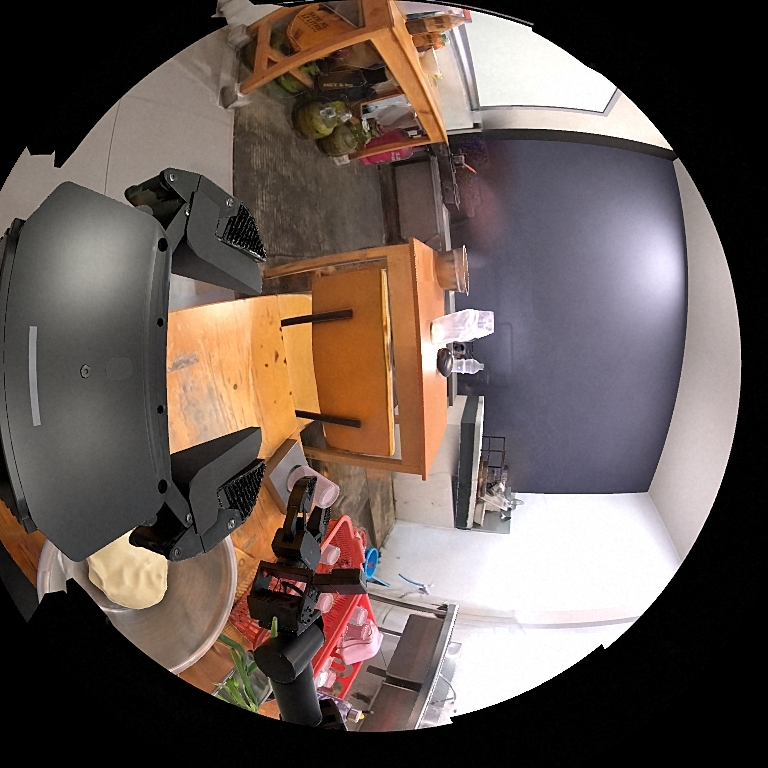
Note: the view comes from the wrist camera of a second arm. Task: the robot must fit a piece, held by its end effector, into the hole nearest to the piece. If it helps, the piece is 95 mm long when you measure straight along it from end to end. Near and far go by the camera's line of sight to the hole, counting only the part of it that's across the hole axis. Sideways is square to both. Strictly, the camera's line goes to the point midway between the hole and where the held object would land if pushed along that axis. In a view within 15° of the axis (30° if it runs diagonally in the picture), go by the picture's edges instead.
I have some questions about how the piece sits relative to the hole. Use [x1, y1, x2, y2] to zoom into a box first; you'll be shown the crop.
[250, 440, 350, 540]
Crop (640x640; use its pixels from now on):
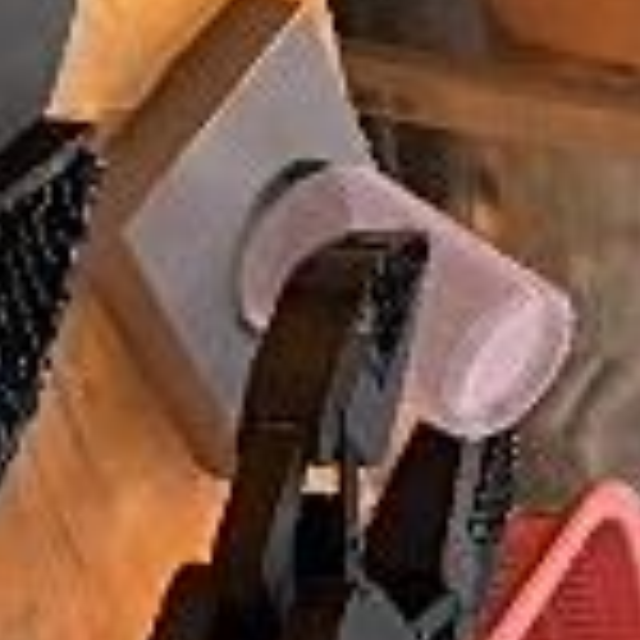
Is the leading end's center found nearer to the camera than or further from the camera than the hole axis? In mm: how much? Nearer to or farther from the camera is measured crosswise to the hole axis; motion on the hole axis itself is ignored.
Can't tell exactly from this view: somewhere between 18.0 mm nearer and 3.0 mm nearer. I'd look again from closer, or from another side.
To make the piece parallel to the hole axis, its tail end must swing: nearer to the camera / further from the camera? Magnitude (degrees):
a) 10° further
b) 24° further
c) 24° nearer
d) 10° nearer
a
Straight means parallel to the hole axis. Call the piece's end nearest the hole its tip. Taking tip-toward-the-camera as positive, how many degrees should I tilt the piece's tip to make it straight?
10 degrees
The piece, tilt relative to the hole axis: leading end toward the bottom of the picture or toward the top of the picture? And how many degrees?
Up, 14°
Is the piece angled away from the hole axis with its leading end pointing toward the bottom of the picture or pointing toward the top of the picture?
Up
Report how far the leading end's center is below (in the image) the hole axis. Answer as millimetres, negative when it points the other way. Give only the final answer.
-3.5
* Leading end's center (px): (315, 247)
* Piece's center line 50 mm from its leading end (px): (418, 310)
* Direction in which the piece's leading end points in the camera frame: [-0.80, -0.19, 0.56]
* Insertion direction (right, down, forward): [-0.94, -0.03, 0.35]
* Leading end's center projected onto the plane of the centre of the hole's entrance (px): (285, 240)
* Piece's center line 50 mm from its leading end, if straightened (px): (444, 277)
